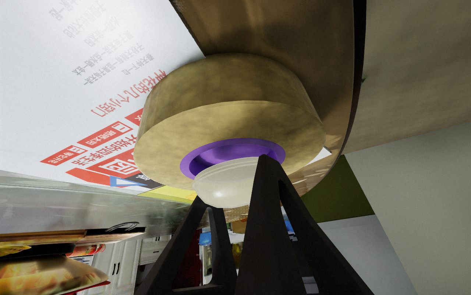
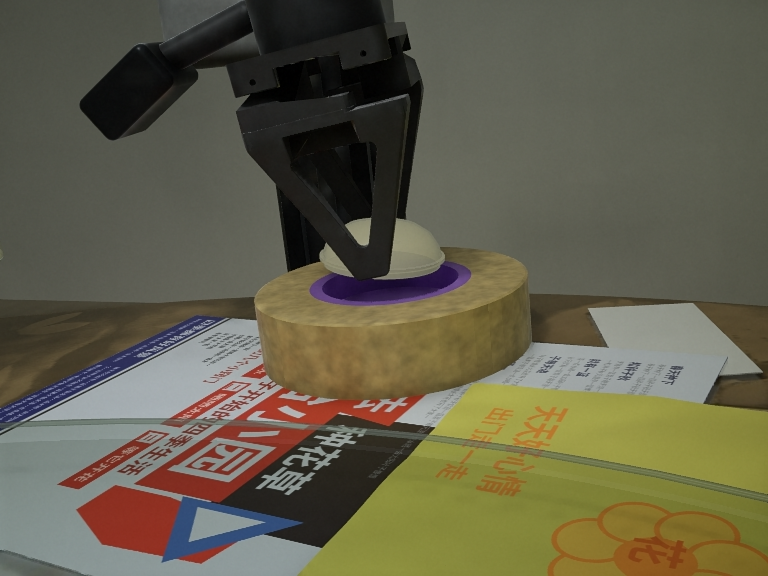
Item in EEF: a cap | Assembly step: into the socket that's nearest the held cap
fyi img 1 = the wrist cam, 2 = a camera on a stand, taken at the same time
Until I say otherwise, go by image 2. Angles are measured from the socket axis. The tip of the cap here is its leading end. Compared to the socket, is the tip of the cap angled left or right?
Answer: Left.

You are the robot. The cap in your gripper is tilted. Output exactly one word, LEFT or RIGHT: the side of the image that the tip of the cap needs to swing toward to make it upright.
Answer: RIGHT

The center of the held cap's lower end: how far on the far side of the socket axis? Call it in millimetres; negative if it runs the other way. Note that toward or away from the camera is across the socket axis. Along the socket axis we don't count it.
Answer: +4

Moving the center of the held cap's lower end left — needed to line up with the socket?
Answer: No
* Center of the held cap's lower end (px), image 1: (234,173)
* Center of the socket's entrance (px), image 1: (233,166)
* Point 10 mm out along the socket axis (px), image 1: (235,179)
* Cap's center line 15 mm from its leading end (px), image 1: (239,196)
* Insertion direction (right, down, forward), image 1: [-0.12, -0.86, 0.50]
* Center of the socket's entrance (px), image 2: (390,280)
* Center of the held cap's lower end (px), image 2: (382,263)
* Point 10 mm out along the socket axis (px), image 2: (387,259)
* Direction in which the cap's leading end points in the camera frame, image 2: [-0.01, 0.96, 0.28]
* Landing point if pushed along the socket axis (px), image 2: (383,279)
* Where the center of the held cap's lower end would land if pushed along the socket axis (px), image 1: (233,164)

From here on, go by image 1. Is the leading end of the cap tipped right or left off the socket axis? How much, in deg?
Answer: 5° left

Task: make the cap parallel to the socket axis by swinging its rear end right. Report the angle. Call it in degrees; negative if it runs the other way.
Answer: -5

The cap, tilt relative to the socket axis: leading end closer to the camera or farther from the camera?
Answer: Closer

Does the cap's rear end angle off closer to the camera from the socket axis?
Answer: No
